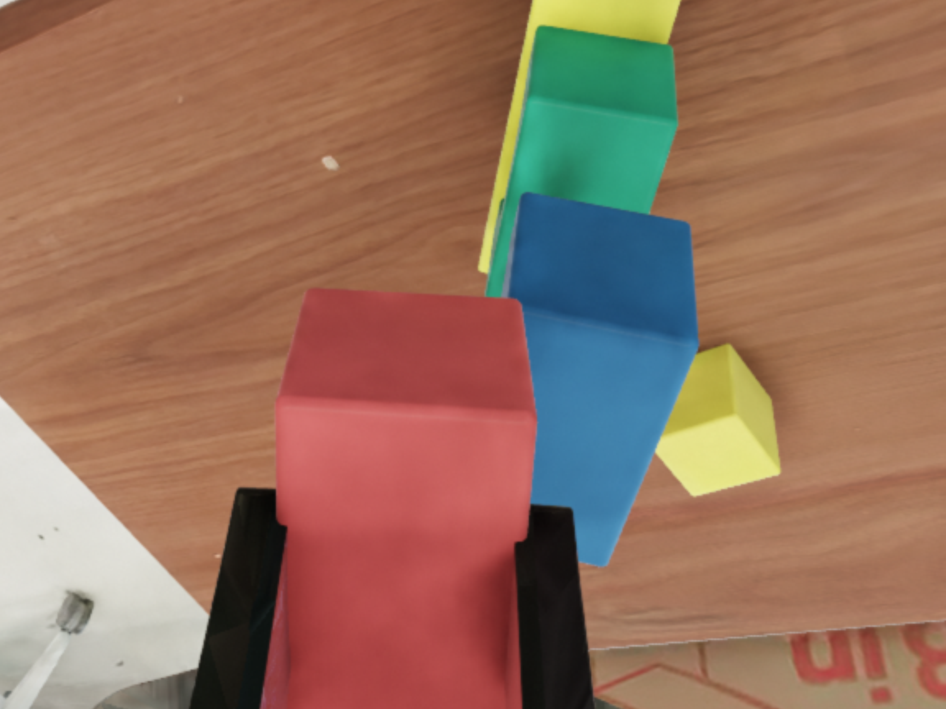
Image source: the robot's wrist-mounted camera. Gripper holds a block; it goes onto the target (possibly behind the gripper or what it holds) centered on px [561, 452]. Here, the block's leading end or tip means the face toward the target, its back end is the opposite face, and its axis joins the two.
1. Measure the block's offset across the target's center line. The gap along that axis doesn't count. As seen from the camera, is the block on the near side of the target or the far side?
near
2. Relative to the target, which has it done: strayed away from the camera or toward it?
toward
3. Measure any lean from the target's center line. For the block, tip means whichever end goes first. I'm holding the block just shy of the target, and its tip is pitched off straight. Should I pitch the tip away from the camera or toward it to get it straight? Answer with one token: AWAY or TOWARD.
TOWARD
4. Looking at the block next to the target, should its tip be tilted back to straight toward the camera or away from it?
Its tip should be tilted back toward the camera.
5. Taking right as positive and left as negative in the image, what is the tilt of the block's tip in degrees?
-5.9°
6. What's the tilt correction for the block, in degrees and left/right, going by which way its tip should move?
5.9° right
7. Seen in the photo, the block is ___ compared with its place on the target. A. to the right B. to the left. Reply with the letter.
B
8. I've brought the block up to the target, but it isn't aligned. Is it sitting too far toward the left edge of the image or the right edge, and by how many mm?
The left edge, 23 mm
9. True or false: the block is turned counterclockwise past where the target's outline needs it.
True
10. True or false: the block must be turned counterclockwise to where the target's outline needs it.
False
